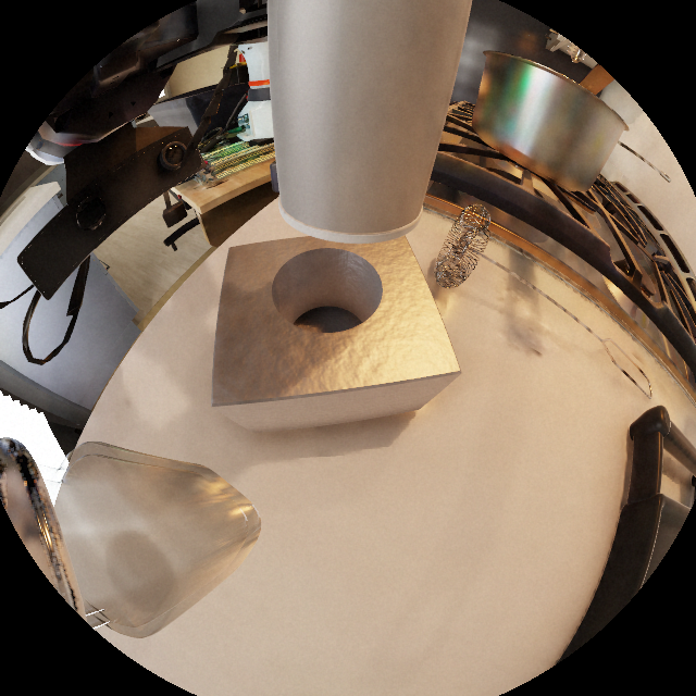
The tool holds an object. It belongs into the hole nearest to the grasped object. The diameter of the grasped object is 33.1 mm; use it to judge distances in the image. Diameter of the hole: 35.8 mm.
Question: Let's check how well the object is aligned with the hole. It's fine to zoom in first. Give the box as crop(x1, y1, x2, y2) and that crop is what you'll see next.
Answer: crop(140, 0, 520, 380)
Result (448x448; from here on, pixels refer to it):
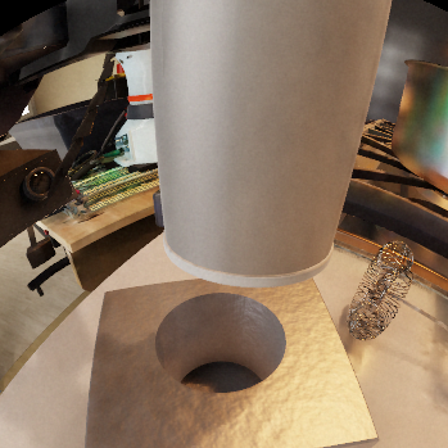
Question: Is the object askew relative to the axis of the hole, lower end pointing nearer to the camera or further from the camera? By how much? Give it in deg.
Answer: Nearer, 1°
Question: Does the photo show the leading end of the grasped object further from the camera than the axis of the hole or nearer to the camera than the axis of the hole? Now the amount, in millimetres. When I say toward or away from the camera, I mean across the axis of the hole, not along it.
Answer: Nearer, 0.5 mm
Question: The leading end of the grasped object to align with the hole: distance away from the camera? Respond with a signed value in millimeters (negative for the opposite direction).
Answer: 0.5
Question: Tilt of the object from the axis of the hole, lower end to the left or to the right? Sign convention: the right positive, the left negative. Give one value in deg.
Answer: 0
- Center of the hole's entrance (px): [220, 335]
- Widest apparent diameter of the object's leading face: 167 px
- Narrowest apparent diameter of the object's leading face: 83 px
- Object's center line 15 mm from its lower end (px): [254, 167]
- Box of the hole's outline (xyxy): [155, 292, 286, 392]
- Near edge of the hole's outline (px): [217, 392]
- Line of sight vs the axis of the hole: 41°
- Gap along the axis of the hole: 30.8 mm
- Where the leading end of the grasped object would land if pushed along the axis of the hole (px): [241, 337]
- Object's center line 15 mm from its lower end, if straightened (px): [254, 167]
